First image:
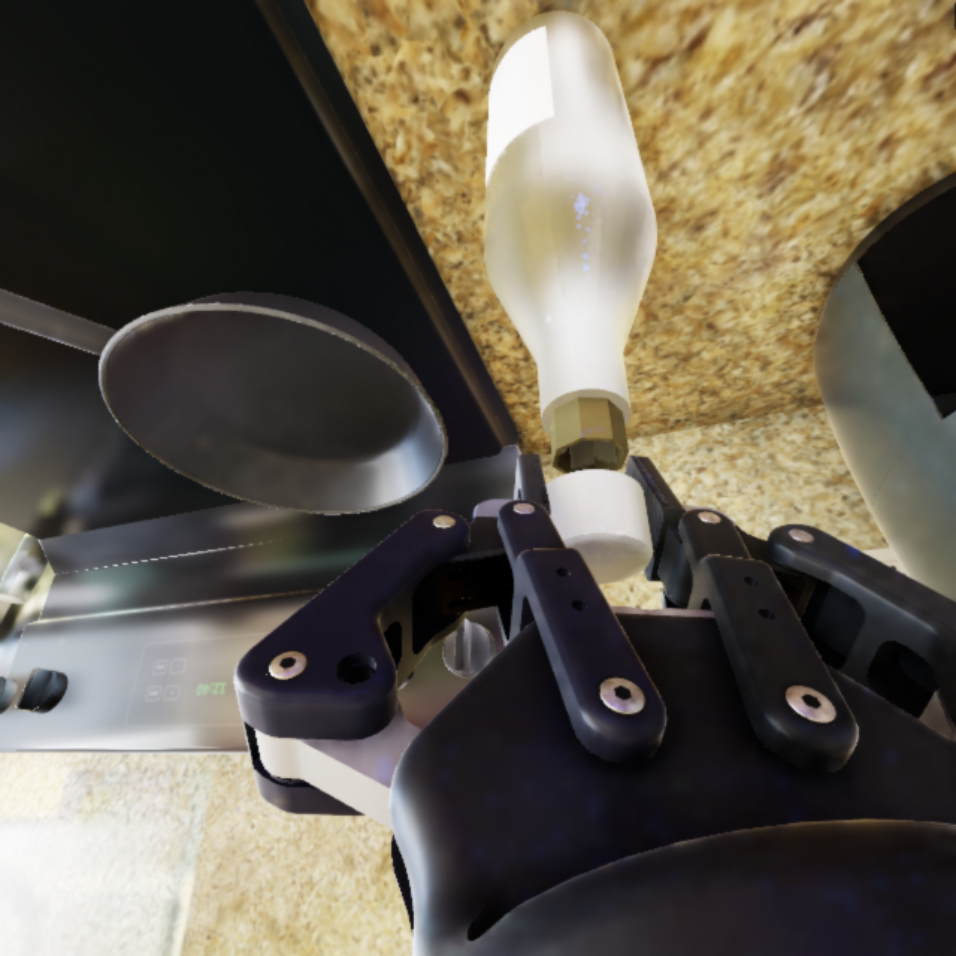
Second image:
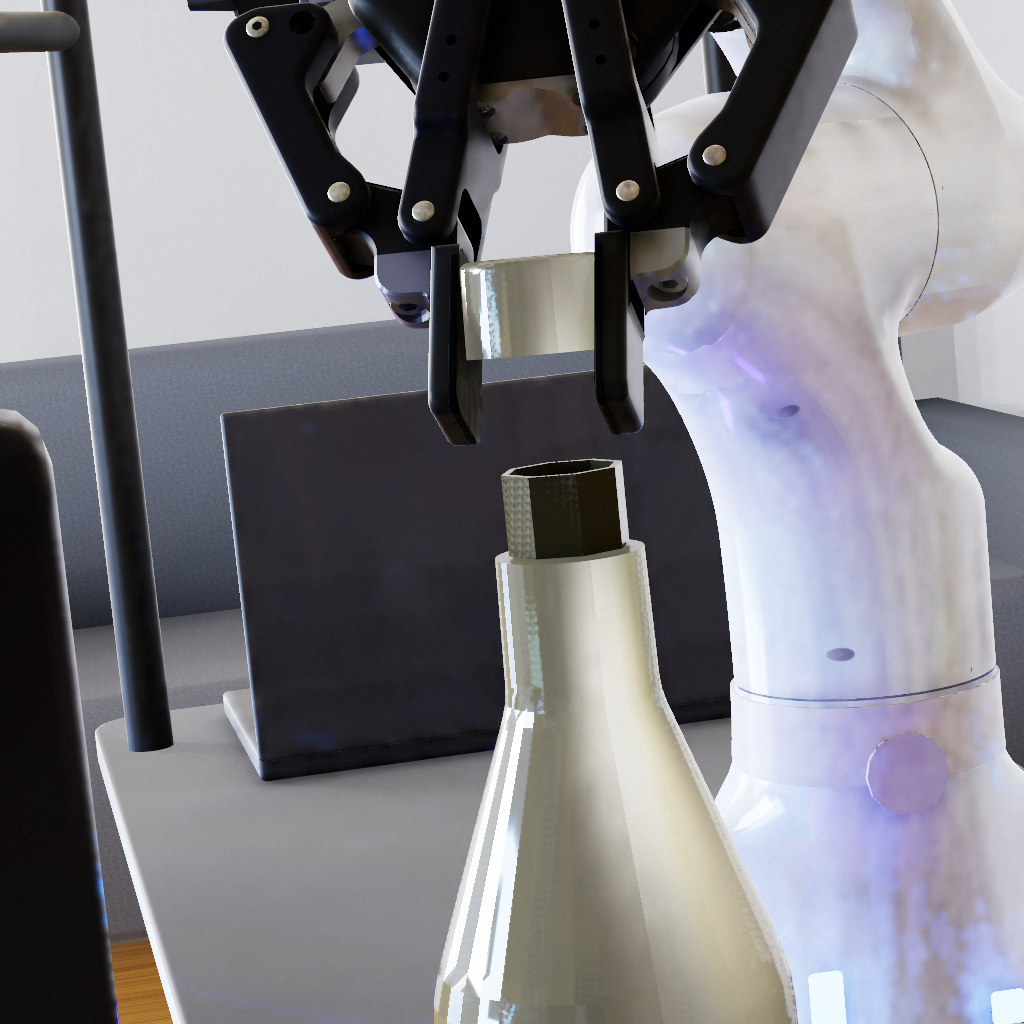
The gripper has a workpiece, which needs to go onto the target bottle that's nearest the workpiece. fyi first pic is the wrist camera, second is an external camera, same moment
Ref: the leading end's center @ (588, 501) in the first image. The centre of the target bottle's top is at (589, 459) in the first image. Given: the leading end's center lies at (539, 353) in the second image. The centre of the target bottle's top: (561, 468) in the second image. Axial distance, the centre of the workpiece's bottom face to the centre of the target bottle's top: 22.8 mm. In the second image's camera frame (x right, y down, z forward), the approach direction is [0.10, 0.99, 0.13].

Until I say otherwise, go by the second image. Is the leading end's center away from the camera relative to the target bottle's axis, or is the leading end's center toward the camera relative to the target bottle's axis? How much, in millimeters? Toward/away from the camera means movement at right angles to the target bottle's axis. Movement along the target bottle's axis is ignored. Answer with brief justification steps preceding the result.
The second image: leading end at (539, 353), target bottle at (561, 468)
The first image: leading end at (588, 501), target bottle at (589, 459)
Let g be the gap along the axis, d the offset away from the second image's camera, and s the offset to the right in the second image
s ≈ -2.3 mm
In the second image it looks 24.0 mm out along the axis: 0.99 g + 0.12 d = 24.0
In the first image it looks 12.1 mm out along the axis: 0.83 g - 0.56 d + 0.04 s = 12.1
Solving: g = 22.8 mm, d = 12.0 mm
Answer: Away, 12.0 mm

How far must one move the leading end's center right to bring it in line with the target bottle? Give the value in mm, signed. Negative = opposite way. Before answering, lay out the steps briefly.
Leading end at (539, 353), target bottle at (561, 468)
Gap along the axis ≈ 22.8 mm
Pushed straight on, it lands at (549, 462)
Its miss has a component of 11.4 px left
Scale that way ≈ 4.85 px/mm
Offset = 11.4 / 4.85 = 2.4 mm
Answer: 2.4

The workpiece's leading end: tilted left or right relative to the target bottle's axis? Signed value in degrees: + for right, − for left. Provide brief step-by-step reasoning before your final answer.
Leading end at (539, 353)
10 mm back along its center line: (534, 305)
If it were straight, that would be at (534, 305)
The difference has a component of 0.4 px right
At about 4.83 px/mm, that's 0.4 / 4.83 = 0.1 mm
Its rear end leans asin(0.1 / 10) = 1° that way, so its leading end points left
Answer: -1
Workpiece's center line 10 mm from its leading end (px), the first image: (592, 531)
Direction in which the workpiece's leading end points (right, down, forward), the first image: [0.03, -0.80, 0.59]
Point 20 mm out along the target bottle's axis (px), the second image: (552, 370)
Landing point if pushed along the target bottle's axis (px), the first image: (582, 438)
